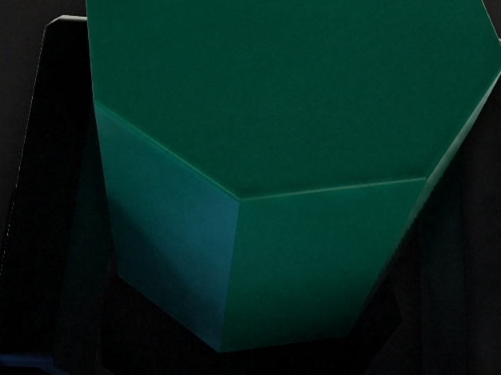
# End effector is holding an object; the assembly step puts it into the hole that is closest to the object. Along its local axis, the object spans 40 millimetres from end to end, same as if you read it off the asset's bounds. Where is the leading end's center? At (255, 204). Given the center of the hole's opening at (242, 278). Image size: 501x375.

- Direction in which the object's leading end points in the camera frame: [-0.03, 0.58, 0.81]
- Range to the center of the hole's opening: 11.5 cm
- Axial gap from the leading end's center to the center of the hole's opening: 6.5 mm
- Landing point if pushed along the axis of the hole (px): (250, 224)
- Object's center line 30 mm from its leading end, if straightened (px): (285, 78)
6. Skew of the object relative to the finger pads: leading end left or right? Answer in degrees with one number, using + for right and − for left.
-2.6
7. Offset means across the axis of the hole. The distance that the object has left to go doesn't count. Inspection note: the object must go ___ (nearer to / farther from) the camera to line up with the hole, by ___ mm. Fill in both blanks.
Nearer to, 7.8 mm
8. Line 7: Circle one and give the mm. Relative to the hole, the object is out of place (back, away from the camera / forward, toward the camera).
Back, away from the camera, 7.8 mm
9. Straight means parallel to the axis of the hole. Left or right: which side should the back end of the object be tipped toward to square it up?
Right
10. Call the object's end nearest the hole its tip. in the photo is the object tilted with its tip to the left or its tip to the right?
right
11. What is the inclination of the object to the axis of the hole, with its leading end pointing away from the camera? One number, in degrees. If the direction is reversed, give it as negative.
-1.1
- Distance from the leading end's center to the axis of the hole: 7.8 mm
